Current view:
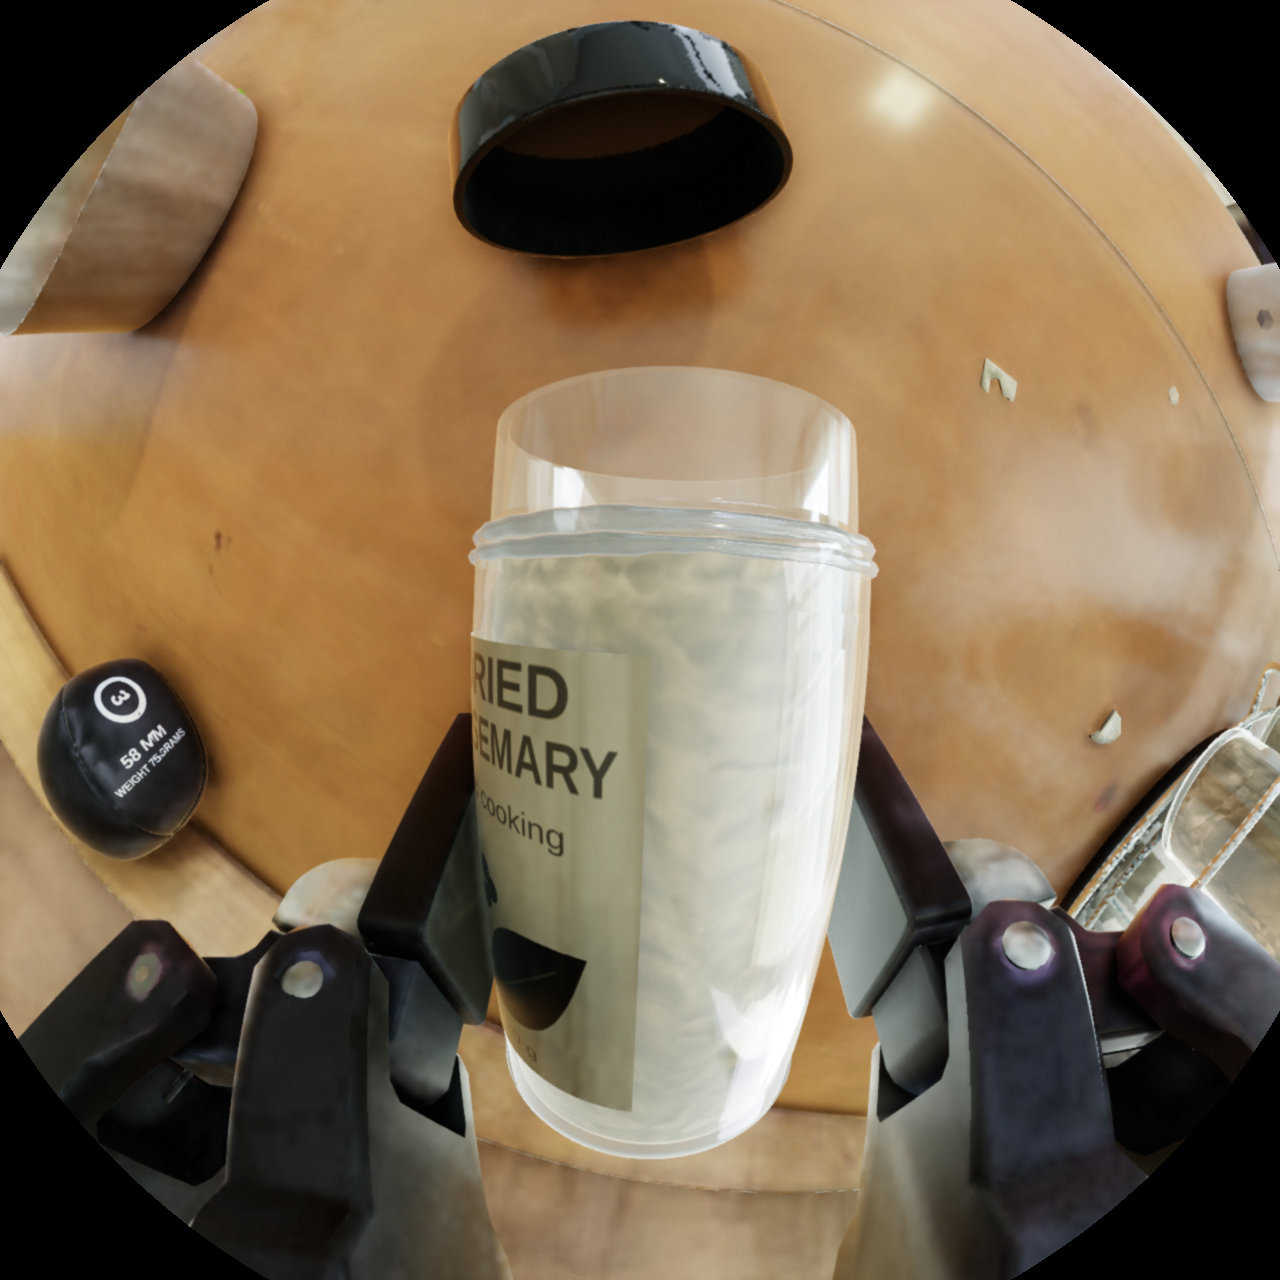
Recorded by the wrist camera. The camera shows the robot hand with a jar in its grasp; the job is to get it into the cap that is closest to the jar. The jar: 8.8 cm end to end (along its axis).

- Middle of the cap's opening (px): (625, 191)
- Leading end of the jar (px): (676, 442)
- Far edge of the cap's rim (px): (638, 250)
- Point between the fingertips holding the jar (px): (659, 760)
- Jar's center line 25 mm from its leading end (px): (669, 663)
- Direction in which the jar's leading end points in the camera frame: [0.03, -1.00, -0.08]
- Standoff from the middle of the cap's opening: 0.0365 m
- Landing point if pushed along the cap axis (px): (626, 172)
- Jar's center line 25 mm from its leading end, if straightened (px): (705, 649)
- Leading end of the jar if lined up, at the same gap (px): (672, 445)

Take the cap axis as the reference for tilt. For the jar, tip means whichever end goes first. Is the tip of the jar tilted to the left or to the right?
The tip is tilted to the right.

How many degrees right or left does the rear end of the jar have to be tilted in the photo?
10° right.

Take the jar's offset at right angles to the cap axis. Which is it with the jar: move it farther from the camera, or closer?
Move it farther from the camera, 4.7 mm.

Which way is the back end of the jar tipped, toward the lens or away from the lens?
Toward the lens

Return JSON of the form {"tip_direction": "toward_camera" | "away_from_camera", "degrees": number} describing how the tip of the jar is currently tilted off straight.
{"tip_direction": "away_from_camera", "degrees": 15}
